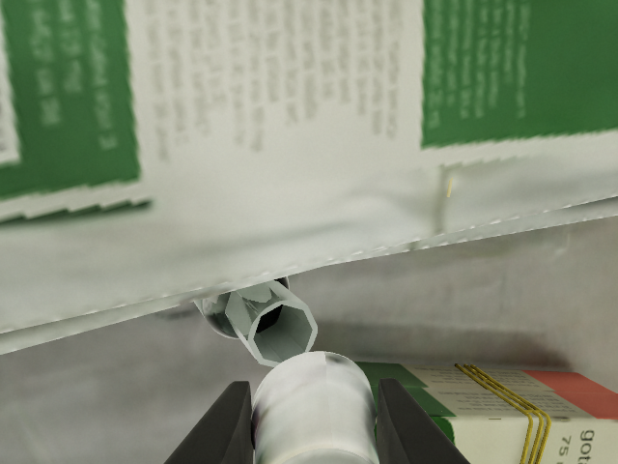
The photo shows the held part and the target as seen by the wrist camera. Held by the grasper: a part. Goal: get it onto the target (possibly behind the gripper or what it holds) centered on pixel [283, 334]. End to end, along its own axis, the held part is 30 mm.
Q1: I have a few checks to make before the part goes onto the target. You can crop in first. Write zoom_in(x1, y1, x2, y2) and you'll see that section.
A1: zoom_in(140, 184, 420, 464)
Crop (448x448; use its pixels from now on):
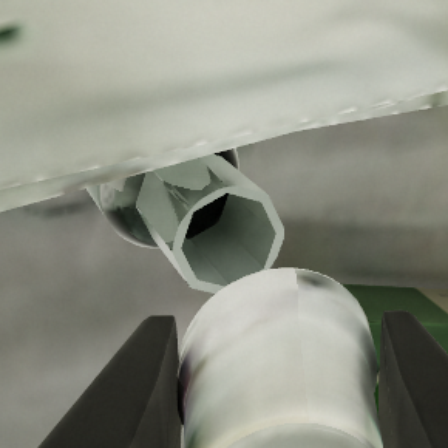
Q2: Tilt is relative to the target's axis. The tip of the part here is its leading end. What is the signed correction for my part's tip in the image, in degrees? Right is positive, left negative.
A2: -17°
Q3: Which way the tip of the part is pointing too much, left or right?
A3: It points too much to the right.
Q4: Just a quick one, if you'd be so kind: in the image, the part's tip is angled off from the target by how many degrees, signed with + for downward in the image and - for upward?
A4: -2°
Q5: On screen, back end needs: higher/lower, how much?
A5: Higher, 2°
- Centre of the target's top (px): [229, 241]
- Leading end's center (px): [274, 351]
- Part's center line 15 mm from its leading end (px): [279, 423]
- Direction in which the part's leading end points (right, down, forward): [-0.03, -0.22, 0.97]
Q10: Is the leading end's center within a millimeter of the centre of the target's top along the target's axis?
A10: No
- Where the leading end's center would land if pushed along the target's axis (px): [190, 246]
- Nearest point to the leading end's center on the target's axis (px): [323, 343]
